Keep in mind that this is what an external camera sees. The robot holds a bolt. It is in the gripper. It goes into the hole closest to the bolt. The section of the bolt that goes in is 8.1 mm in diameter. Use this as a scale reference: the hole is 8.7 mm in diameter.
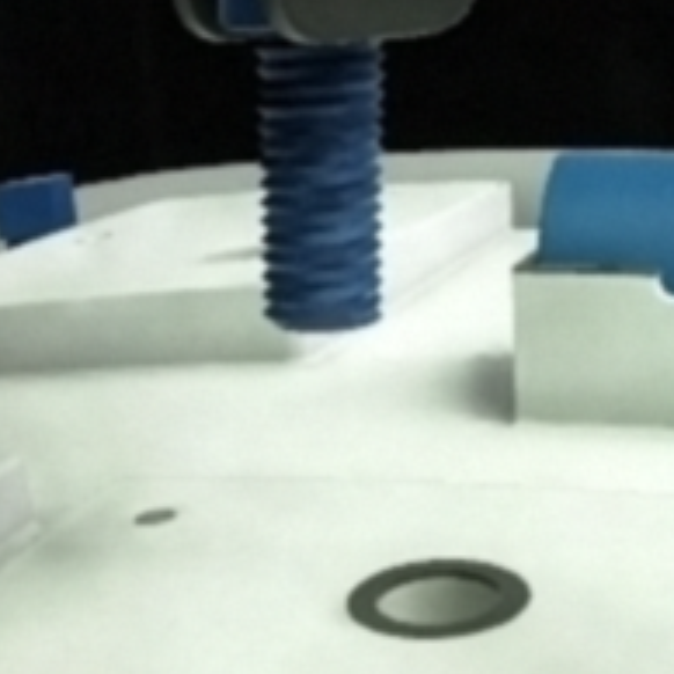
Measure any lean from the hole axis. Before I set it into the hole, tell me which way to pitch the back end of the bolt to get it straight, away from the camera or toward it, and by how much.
Away from the camera by 5°

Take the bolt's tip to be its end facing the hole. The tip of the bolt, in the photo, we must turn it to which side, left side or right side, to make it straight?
right

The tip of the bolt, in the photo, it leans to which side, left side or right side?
left

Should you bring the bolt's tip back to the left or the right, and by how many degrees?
The right, 3°

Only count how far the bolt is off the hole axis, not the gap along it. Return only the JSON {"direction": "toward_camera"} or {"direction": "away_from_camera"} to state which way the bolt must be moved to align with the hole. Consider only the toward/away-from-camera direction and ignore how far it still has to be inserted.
{"direction": "toward_camera"}

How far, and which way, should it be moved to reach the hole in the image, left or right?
6.5 mm right

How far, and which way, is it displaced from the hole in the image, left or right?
6.5 mm left
